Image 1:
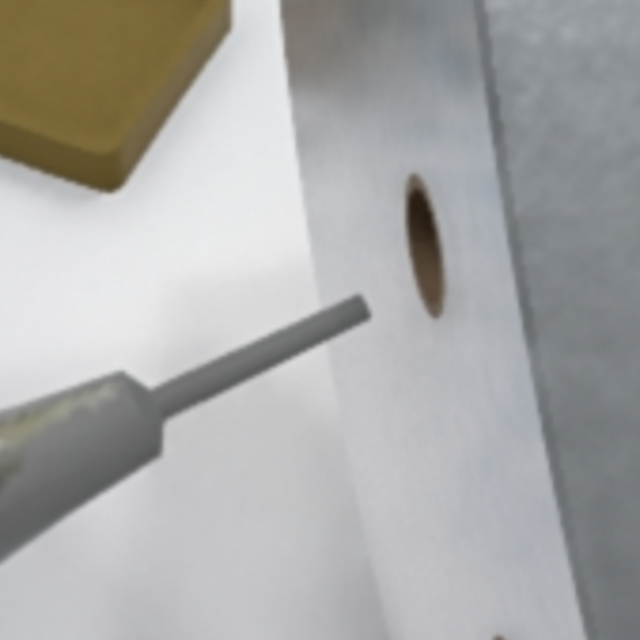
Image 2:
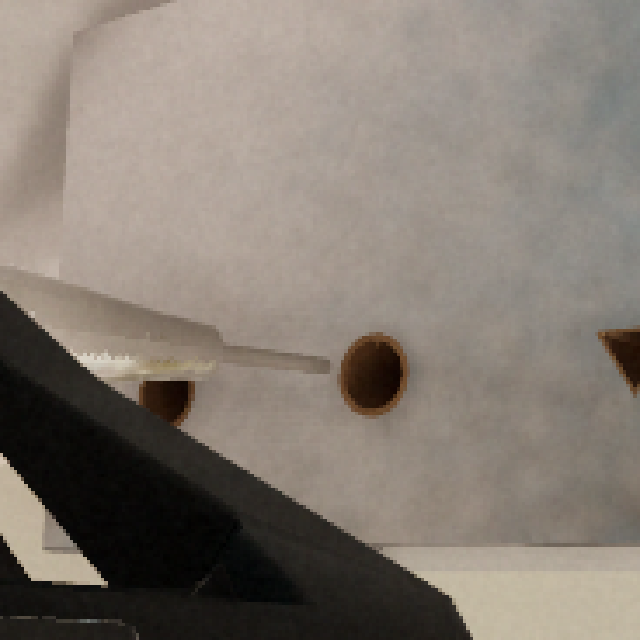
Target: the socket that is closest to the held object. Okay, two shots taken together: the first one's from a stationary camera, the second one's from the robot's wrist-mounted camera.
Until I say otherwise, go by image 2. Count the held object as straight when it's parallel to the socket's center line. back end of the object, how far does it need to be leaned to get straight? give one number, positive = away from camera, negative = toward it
-14°

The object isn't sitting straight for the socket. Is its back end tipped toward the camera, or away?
Away

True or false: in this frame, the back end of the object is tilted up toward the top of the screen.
False

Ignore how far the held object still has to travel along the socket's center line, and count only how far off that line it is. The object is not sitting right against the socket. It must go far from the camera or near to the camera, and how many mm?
Near to the camera, by 3.6 mm.
